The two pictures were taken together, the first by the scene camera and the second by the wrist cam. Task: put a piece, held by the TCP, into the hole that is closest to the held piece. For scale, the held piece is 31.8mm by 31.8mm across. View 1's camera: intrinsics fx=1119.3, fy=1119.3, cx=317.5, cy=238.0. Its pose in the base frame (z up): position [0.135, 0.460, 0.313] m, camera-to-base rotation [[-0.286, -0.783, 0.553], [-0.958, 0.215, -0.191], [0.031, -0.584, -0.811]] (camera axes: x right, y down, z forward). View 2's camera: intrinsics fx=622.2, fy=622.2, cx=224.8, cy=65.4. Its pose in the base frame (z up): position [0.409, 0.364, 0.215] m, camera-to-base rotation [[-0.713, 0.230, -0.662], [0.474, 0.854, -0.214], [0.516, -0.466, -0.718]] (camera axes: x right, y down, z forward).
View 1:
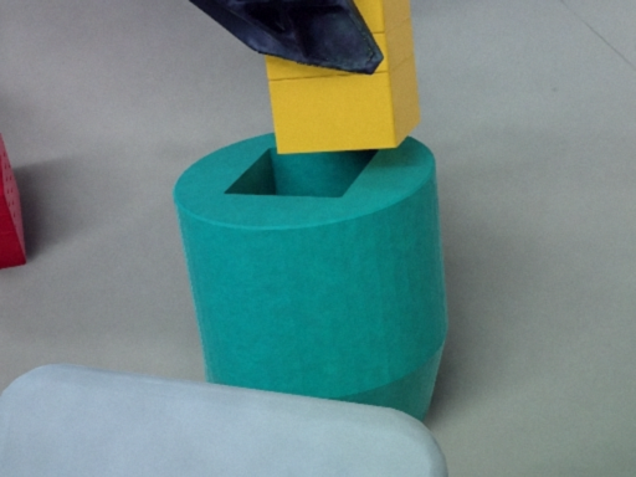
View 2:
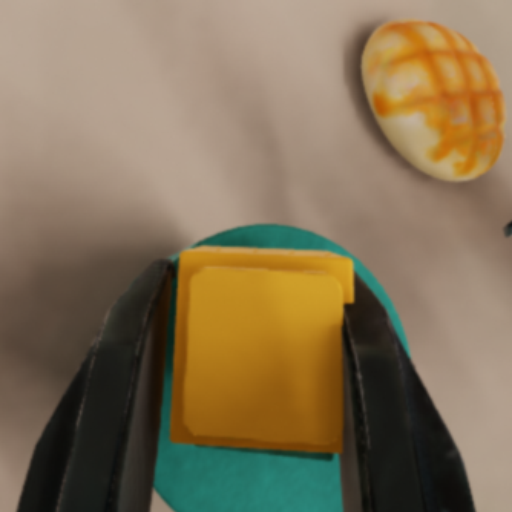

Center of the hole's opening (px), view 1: (303, 170)
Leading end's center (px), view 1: (351, 137)
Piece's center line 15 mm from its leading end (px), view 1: (345, 81)
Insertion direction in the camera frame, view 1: [0.12, 0.90, 0.42]
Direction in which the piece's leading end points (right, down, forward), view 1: [0.12, 0.95, 0.28]
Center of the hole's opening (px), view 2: (270, 376)
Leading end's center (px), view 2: (263, 318)
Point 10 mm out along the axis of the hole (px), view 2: (277, 384)
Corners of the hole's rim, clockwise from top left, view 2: (210, 295), (342, 311), (333, 461), (192, 446)
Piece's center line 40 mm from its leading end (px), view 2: (263, 350)
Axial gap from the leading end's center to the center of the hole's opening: 8.3 mm
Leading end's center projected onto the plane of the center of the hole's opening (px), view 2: (258, 315)
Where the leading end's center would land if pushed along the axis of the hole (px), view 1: (354, 165)

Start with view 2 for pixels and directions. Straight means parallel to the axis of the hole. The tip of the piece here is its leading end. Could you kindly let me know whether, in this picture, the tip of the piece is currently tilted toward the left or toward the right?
The tip is tilted toward the right.

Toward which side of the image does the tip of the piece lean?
Right

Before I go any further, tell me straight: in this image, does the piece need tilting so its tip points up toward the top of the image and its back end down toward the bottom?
No

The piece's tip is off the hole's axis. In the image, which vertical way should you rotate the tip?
Down

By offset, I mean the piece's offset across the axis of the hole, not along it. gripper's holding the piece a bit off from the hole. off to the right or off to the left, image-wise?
to the left

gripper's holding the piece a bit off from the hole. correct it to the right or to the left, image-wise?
to the right

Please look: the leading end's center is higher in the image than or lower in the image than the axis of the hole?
Higher

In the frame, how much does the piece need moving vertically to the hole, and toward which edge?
13.8 mm, toward the bottom edge

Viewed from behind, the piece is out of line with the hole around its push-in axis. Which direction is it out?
Counterclockwise
